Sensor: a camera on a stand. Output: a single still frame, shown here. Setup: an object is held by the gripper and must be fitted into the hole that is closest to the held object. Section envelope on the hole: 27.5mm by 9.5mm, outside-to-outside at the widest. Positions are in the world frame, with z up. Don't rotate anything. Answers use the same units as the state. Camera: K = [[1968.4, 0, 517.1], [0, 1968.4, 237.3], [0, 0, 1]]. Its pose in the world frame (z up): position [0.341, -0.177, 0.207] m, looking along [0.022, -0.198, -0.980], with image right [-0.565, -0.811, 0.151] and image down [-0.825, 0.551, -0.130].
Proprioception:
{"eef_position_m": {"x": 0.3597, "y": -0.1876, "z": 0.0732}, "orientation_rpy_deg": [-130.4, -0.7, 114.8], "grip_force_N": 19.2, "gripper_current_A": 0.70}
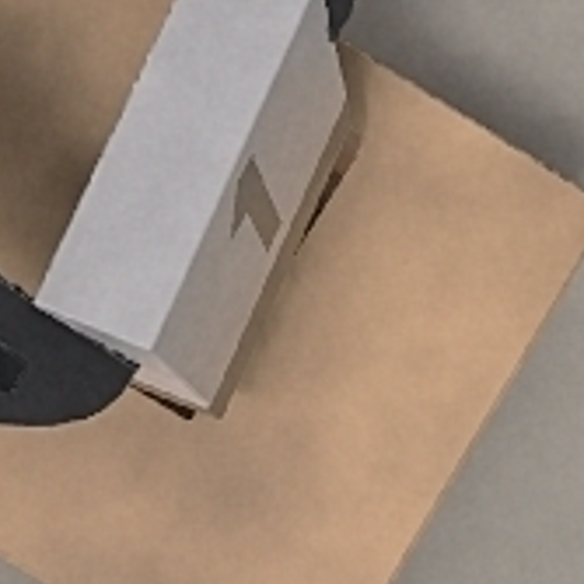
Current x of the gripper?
0.3597

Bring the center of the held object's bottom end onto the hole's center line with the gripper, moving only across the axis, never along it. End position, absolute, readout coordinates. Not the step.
{"x": 0.3613, "y": -0.1873, "z": 0.0732}
